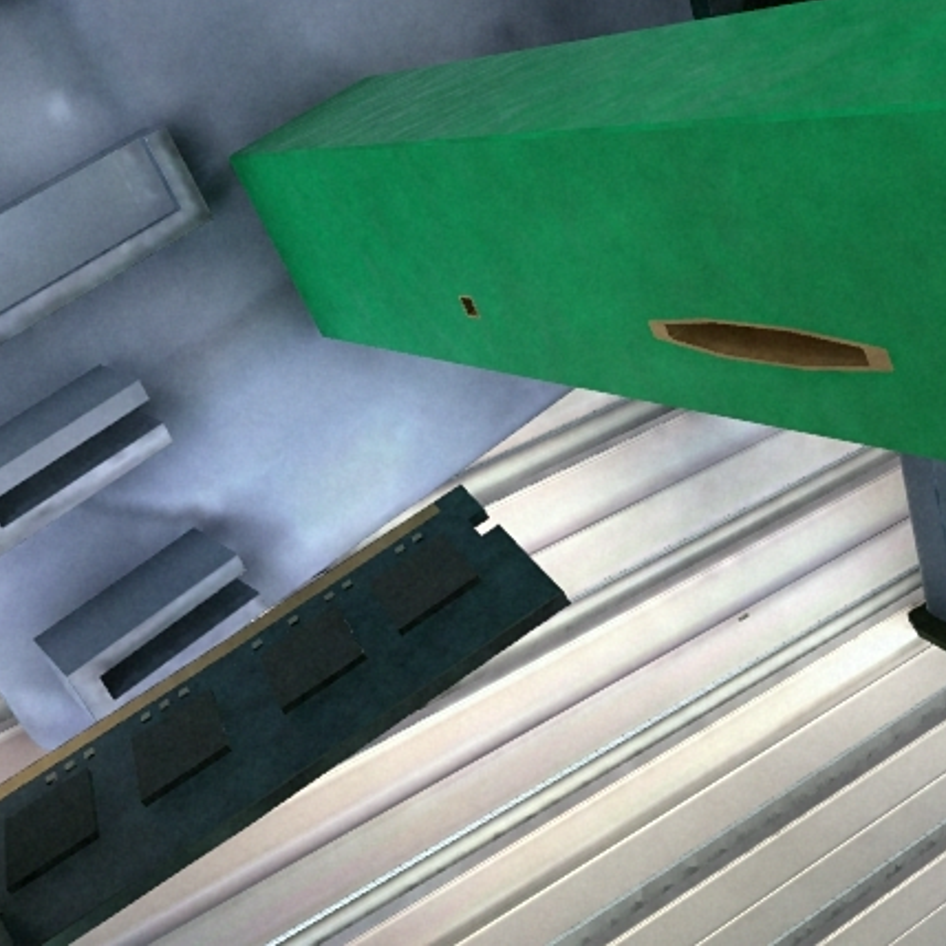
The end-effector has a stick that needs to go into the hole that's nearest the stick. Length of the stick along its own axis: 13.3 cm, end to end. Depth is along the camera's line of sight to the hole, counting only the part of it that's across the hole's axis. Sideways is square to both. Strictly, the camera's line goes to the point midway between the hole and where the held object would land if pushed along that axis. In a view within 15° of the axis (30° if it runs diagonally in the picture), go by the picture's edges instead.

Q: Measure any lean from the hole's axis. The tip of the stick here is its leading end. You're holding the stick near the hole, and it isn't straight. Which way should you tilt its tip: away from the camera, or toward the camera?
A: away
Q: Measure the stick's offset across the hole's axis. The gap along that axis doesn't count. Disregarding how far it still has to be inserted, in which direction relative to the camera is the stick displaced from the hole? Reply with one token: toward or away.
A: toward
